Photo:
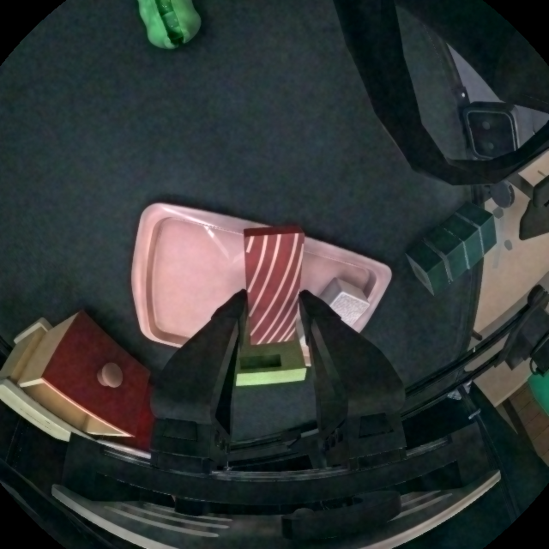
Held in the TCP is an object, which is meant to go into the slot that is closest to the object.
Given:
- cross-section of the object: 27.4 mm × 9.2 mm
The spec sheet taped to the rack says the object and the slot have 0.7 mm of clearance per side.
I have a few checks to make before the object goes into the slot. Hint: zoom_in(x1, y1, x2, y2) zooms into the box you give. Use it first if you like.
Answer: zoom_in(140, 170, 380, 410)
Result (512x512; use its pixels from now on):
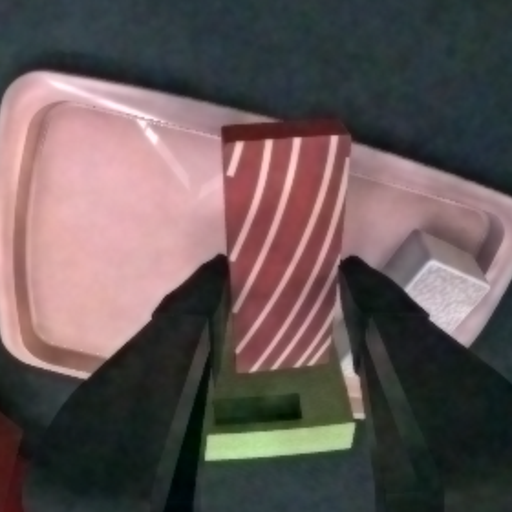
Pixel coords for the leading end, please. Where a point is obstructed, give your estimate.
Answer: (280, 357)
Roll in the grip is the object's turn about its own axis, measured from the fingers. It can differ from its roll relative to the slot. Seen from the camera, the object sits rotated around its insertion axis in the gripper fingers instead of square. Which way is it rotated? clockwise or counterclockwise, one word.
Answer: counterclockwise
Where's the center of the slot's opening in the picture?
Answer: (256, 409)
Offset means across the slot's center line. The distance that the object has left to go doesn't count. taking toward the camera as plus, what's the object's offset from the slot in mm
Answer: -4.0 mm
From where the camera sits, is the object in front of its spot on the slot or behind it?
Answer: behind
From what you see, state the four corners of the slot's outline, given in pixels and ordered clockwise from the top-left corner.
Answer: (211, 399), (298, 393), (302, 419), (211, 425)
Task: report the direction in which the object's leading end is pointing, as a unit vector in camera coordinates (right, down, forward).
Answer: [-0.02, 0.83, 0.56]
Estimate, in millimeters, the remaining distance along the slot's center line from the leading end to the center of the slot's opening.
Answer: 20.8 mm
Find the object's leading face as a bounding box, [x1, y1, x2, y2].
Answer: [233, 341, 328, 375]
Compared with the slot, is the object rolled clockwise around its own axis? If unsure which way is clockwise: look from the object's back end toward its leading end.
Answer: no
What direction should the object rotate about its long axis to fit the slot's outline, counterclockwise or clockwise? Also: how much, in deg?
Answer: clockwise, 5 degrees
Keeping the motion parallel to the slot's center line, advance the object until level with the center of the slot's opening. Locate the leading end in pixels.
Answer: (281, 398)
